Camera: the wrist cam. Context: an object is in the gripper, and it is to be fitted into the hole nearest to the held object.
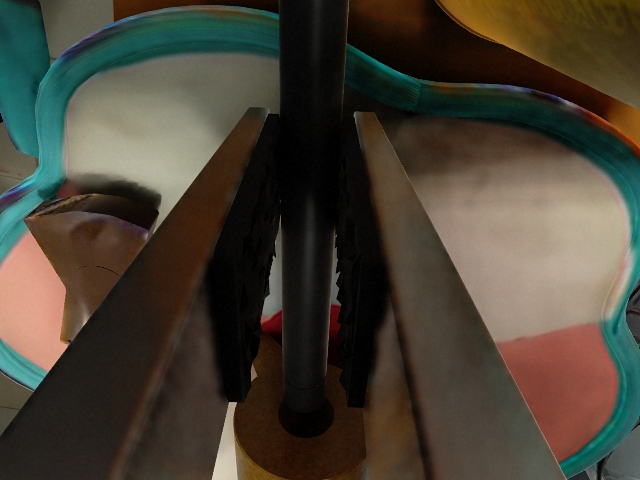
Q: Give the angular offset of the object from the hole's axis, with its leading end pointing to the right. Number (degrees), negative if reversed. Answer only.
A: +1
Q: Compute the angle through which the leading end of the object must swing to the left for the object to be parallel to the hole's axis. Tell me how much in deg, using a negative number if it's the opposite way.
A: +1
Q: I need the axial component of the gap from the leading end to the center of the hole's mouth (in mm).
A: 1.1
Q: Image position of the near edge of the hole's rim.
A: (305, 438)
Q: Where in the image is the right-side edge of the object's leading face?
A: (324, 396)
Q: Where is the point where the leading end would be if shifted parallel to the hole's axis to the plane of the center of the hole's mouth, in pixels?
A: (303, 398)
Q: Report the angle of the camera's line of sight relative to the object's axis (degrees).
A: 39
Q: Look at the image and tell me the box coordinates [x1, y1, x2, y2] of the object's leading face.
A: [282, 379, 324, 414]
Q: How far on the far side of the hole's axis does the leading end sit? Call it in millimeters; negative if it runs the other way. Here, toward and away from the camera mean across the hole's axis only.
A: +4.6
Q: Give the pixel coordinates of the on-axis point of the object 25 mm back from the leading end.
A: (305, 329)
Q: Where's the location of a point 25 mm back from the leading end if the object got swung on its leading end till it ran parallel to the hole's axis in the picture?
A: (306, 327)
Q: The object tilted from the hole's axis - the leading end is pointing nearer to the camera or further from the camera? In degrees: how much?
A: 1° further
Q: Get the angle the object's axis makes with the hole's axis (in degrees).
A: 1
